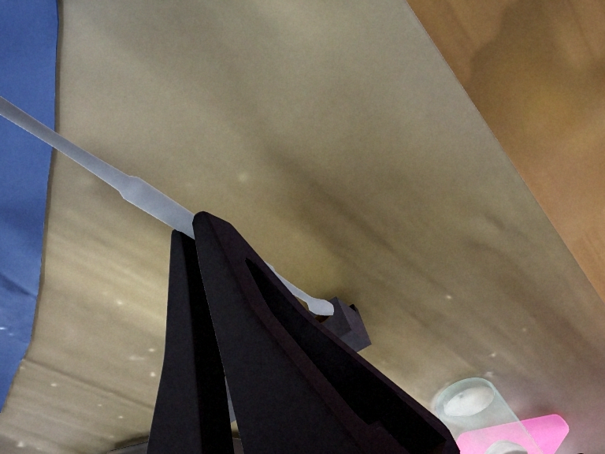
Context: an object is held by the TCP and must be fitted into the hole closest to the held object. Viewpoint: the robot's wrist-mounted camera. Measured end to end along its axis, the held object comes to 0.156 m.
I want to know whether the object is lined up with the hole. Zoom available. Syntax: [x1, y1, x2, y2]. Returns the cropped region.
[290, 240, 400, 350]
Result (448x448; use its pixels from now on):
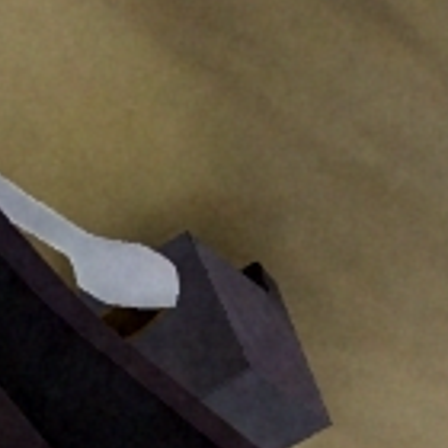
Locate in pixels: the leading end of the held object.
[173, 304]
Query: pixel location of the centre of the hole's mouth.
[125, 320]
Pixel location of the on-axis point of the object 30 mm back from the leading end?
[30, 213]
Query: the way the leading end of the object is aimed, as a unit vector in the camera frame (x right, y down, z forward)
[0.45, 0.41, 0.80]
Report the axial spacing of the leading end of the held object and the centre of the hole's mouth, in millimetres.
7.7 mm
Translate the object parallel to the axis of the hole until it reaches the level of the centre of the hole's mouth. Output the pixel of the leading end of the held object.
[204, 325]
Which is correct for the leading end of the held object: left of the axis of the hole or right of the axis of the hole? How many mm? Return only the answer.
right, 8.6 mm
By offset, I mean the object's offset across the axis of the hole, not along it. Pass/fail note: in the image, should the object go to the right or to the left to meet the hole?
To the left
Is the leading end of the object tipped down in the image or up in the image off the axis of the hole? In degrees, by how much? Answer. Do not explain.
up, 1°
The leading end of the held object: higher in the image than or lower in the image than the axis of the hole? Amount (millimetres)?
lower, 1.8 mm
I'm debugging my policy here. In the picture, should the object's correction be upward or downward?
Upward
